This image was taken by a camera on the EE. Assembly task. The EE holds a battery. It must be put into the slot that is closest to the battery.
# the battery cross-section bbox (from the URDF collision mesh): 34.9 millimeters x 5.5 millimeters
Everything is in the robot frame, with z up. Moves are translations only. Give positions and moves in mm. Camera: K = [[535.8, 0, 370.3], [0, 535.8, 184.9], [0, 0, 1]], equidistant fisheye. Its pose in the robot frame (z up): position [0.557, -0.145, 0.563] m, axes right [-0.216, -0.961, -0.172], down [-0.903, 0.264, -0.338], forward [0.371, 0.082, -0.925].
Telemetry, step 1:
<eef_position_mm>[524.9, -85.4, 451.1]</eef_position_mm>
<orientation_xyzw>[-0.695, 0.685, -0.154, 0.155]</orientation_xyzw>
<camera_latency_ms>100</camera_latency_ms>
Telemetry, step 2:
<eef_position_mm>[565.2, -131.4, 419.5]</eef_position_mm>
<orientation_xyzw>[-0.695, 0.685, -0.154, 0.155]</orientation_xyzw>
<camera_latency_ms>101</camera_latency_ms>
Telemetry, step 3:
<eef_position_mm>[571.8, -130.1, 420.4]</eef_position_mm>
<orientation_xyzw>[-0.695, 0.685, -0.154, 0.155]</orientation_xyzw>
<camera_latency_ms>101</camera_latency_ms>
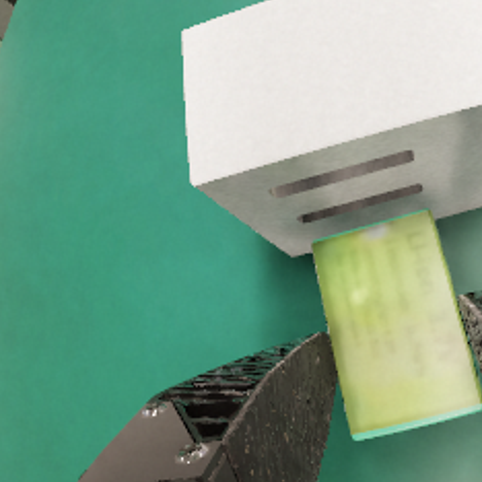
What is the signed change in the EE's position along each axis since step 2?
[6.6, 1.3, 0.9]
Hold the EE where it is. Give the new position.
[571.8, -130.1, 420.4]
